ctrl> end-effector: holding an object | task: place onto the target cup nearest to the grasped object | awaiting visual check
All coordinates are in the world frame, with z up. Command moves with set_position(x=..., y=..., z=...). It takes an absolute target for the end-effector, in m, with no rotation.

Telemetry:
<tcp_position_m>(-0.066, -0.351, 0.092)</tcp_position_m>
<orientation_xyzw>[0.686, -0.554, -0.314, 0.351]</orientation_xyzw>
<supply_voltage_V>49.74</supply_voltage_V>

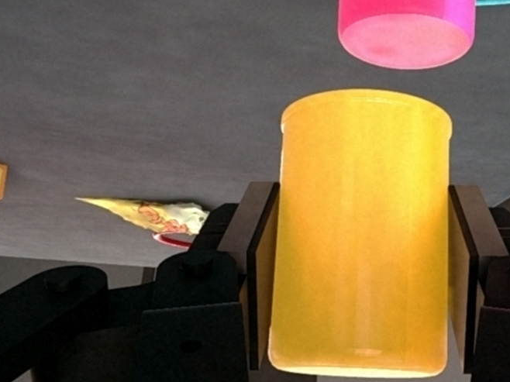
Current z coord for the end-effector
0.092 m
